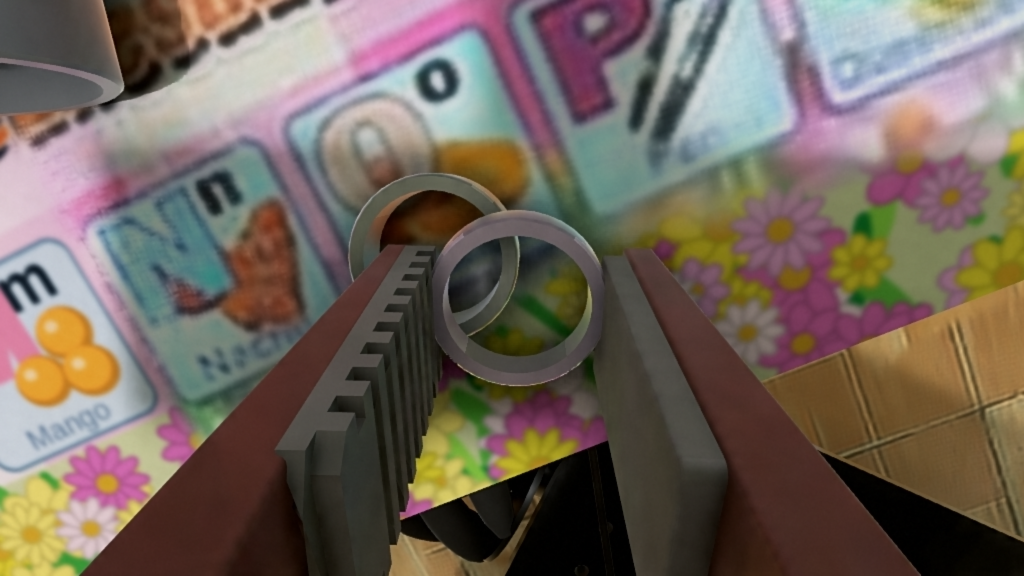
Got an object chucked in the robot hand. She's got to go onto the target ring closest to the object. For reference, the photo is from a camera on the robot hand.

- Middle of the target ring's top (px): (432, 260)
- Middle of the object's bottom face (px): (517, 294)
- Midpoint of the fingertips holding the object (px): (517, 312)
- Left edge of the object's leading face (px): (431, 293)
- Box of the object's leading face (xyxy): [431, 209, 604, 369]
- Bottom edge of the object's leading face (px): (517, 370)
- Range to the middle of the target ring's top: 7.6 cm
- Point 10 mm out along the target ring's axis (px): (418, 273)
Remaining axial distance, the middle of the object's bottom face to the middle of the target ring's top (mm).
Hard to tell when looking along the axis: roughly 0 to 9 mm. A look from the side would settle it.
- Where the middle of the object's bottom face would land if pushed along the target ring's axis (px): (518, 291)
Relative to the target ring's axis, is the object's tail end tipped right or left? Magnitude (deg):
0°
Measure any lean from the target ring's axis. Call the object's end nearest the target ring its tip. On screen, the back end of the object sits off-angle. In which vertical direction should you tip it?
Up
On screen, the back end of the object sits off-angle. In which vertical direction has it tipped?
Down
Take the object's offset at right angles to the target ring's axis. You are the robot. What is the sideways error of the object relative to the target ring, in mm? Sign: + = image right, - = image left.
+12 mm
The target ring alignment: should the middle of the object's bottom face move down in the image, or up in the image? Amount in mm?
Up, 4 mm
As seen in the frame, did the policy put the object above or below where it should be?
Below
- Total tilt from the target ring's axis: 9°
